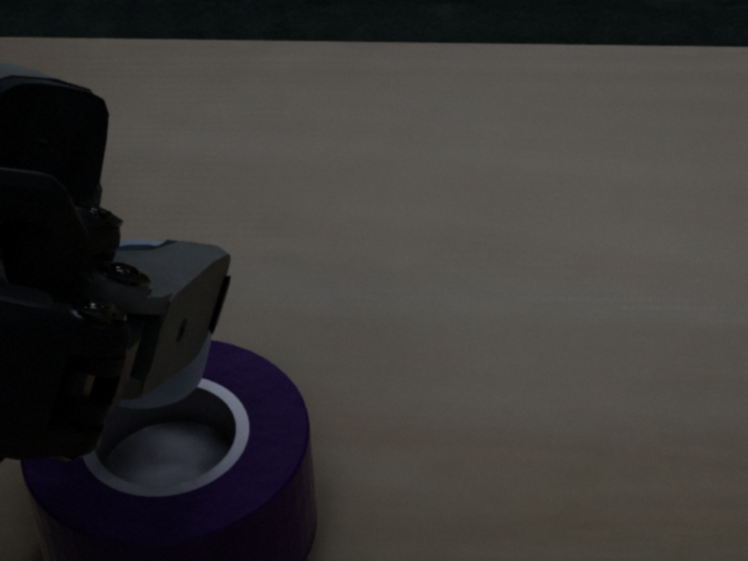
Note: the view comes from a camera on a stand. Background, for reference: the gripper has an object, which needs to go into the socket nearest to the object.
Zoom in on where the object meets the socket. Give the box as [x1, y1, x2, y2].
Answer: [0, 240, 300, 540]
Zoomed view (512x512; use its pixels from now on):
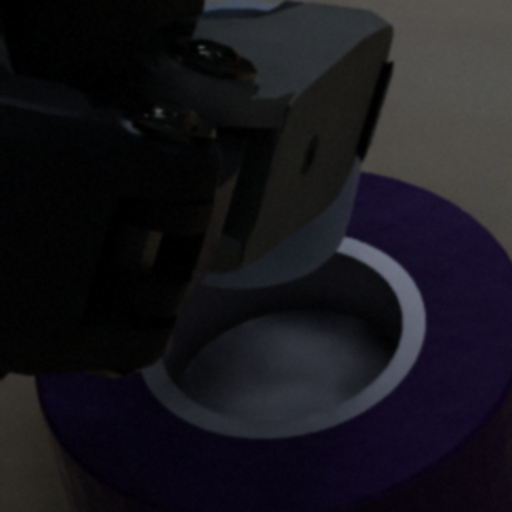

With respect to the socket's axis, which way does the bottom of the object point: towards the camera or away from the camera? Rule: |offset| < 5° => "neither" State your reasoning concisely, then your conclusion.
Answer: Bottom at (237,232)
10 mm back along its center line: (240,159)
If it were straight, that would be at (226,168)
The difference has a component of 8.8 px away from the camera
At about 5.8 px/mm, that's 8.8 / 5.8 = 1.5 mm
Its top leans asin(1.5 / 10) = 9° that way, so its bottom points towards the camera
Answer: Towards

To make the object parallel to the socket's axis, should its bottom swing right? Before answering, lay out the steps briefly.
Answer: Bottom at (237,232)
10 mm back along its center line: (240,159)
If it were straight, that would be at (226,168)
The difference has a component of 15.2 px right
At about 8.84 px/mm, that's 15.2 / 8.84 = 1.7 mm
Its top leans asin(1.7 / 10) = 10° that way, so its bottom points left
Answer: Yes

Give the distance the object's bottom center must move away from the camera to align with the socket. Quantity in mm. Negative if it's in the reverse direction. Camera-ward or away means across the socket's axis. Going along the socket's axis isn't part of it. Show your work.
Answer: Bottom at (237,232), socket at (281,331)
Gap along the axis ≈ 11.3 mm
Pushed straight in, it lands at (249,301)
Its miss has a component of 35.0 px away from the camera
Scale that way ≈ 5.95 px/mm
Offset = 35.0 / 5.95 = 5.9 mm
Answer: -5.9

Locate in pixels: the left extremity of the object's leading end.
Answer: (129,235)

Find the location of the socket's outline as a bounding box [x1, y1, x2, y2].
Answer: [160, 247, 402, 420]

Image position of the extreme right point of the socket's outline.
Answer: (401,309)

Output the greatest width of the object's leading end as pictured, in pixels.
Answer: 216

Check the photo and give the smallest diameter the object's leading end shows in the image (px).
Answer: 118

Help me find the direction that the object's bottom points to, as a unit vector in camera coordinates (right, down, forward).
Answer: [-0.10, 0.86, 0.50]

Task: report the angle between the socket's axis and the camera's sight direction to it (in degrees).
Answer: 45
